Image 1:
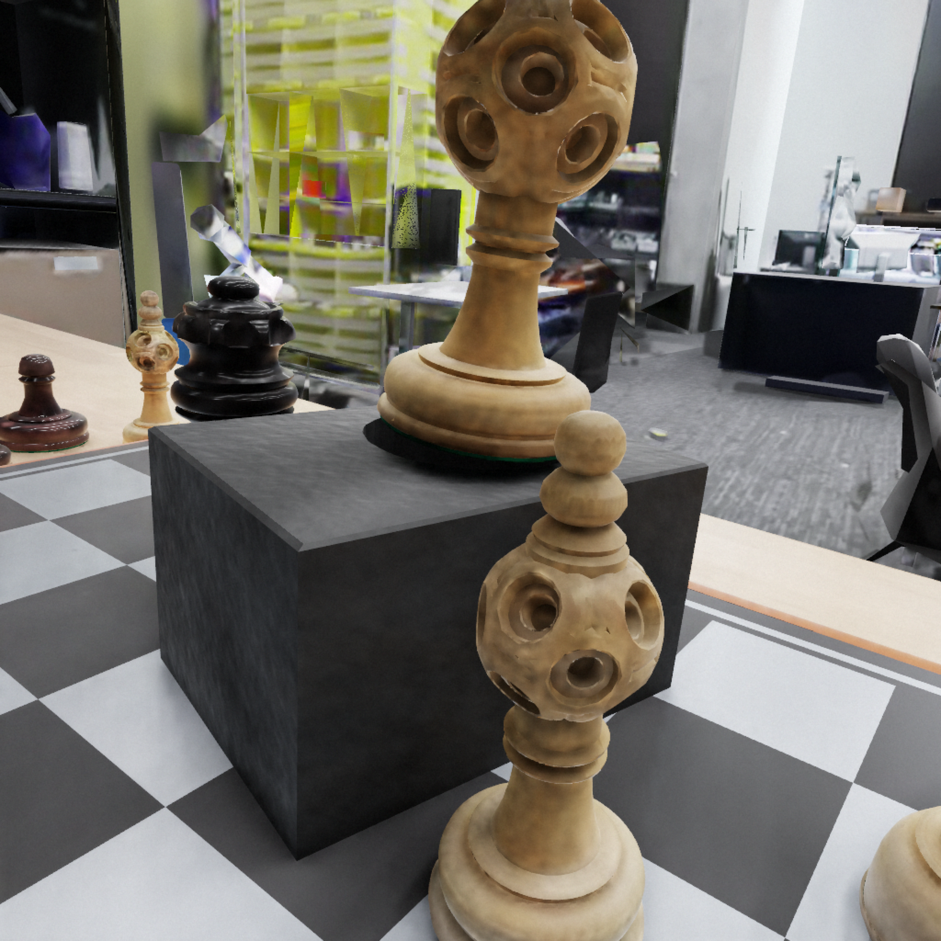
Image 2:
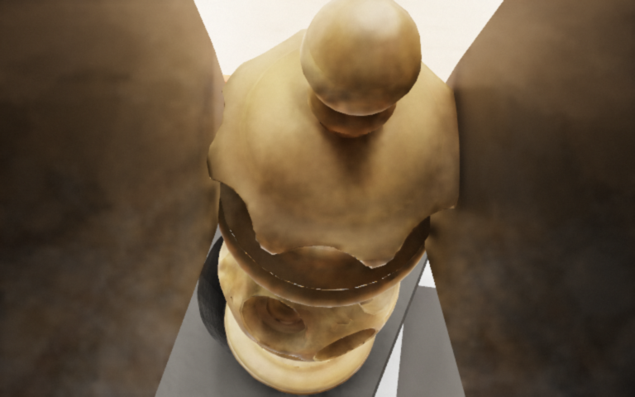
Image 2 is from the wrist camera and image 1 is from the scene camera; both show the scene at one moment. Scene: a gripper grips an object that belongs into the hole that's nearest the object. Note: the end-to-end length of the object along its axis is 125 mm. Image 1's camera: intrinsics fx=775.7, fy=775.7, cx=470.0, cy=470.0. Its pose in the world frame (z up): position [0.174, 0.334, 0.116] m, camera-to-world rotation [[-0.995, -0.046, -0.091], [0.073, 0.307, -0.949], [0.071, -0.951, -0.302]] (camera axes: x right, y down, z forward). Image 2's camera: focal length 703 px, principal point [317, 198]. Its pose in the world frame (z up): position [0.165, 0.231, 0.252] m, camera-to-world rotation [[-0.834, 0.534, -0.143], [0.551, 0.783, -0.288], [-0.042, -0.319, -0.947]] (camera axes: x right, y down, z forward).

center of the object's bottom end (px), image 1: [481, 427]
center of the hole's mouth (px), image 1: [471, 436]
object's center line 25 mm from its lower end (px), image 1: [504, 283]
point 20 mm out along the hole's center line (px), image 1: [479, 330]
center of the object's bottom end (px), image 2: [301, 316]
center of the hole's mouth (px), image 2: [278, 286]
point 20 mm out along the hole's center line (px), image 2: [269, 268]
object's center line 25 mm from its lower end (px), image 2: [303, 295]
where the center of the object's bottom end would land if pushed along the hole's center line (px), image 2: [302, 319]
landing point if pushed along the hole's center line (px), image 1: [479, 451]

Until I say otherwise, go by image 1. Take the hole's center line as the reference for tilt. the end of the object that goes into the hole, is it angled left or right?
left

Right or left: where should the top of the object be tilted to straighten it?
left

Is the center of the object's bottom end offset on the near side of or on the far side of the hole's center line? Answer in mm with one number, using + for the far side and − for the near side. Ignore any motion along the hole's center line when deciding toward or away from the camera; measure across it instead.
-10.2

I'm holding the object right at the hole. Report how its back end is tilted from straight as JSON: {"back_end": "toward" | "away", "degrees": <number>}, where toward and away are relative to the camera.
{"back_end": "toward", "degrees": 2}

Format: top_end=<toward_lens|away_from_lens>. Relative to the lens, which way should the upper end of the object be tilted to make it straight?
top_end=away_from_lens
